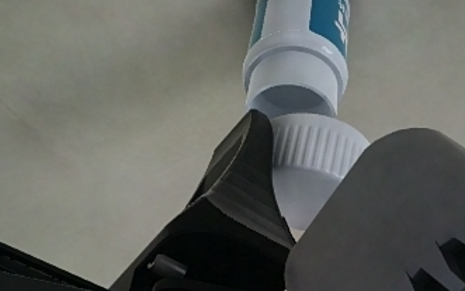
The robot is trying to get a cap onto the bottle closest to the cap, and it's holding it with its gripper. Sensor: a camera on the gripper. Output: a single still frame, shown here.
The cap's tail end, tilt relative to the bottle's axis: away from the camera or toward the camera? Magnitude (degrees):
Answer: 11 deg away
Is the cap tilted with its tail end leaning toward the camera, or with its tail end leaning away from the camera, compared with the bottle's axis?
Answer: away
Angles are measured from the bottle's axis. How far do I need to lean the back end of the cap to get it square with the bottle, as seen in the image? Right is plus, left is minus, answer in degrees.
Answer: 5°
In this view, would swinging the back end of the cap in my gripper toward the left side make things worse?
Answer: Yes
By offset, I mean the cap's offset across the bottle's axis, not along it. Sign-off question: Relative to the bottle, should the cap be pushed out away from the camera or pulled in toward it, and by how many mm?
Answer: Out away from the camera, 8.9 mm
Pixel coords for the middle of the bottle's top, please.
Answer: (289, 118)
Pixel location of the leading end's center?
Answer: (313, 151)
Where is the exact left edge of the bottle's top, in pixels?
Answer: (243, 114)
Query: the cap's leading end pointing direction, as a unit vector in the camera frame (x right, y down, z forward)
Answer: [0.20, -0.82, 0.53]
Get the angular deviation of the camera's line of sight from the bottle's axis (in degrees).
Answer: 41
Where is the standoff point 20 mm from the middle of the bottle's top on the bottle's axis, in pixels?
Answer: (284, 160)
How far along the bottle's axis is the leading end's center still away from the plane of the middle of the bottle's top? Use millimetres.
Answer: 23.8 mm
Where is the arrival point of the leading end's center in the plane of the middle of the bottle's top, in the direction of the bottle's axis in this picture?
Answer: (317, 100)
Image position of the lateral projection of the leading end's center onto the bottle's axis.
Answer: (283, 169)
